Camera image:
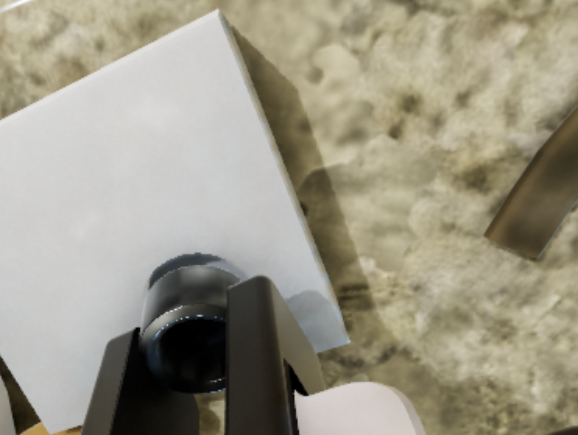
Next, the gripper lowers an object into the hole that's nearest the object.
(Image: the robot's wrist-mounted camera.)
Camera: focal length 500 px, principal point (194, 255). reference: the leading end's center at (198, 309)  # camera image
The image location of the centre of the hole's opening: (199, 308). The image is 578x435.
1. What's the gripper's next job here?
Tilt the object's rear end 10° left and 10° towards the camera, pivoting on its leading end. Shift the object 4 mm away from the camera. Then guide it straight in.
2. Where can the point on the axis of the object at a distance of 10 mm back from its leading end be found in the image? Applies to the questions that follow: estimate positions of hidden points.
(198, 347)
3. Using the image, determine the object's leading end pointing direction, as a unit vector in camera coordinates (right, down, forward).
[0.01, -0.53, 0.85]
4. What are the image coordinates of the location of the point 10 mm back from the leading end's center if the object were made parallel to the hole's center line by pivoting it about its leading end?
(191, 336)
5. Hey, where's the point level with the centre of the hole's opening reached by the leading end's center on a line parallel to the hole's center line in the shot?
(204, 289)
